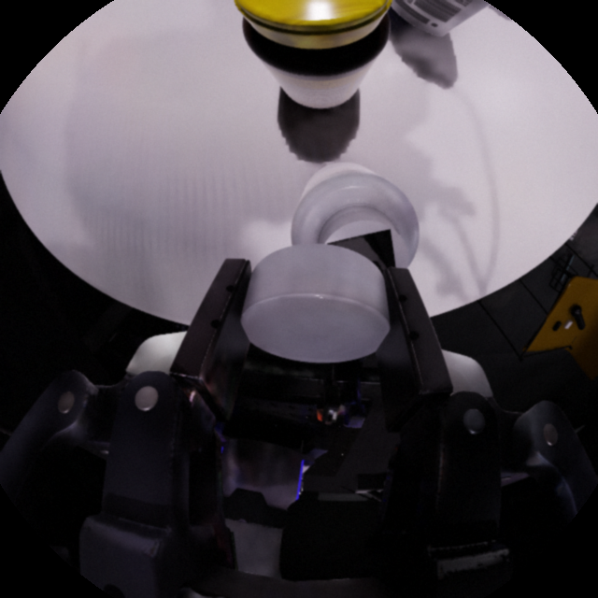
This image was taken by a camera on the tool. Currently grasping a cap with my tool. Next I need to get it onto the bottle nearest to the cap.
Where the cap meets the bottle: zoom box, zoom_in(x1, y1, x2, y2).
zoom_in(160, 100, 440, 380)
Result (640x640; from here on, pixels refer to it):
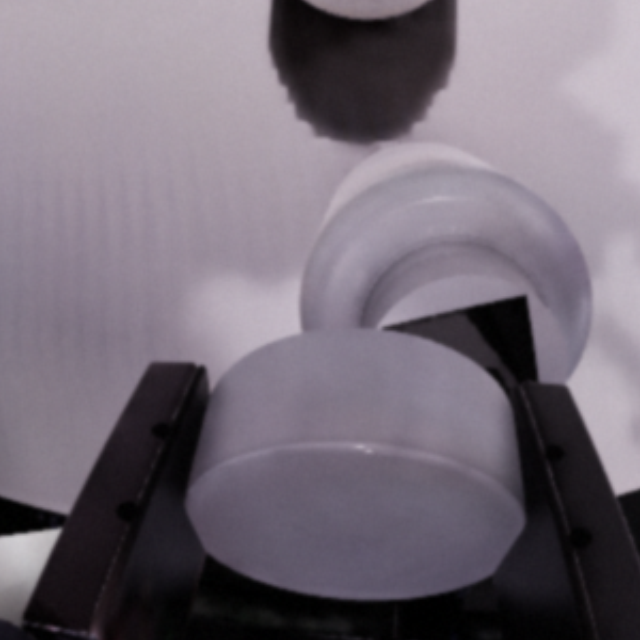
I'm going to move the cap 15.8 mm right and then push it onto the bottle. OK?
Not yet. Swing the cap's tail end 4 deg right and 20 deg towards the camera, pivoting on its leading end. Then make that move, and slide it straight on.
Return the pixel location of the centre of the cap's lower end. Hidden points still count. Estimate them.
(359, 441)
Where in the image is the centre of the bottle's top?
(468, 375)
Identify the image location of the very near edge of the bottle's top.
(459, 274)
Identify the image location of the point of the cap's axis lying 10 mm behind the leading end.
(355, 511)
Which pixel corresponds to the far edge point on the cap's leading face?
(382, 513)
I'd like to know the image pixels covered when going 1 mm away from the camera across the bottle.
6.0
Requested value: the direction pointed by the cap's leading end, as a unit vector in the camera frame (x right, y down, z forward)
[0.09, -0.83, 0.55]
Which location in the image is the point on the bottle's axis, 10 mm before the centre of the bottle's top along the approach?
(478, 410)
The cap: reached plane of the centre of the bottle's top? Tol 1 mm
No
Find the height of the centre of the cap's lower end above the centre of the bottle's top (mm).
14.5 mm
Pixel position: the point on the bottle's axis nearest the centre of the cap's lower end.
(483, 428)
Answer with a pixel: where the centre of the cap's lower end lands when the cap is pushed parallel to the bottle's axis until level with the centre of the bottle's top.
(362, 386)
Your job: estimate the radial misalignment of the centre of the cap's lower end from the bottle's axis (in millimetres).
15.8 mm
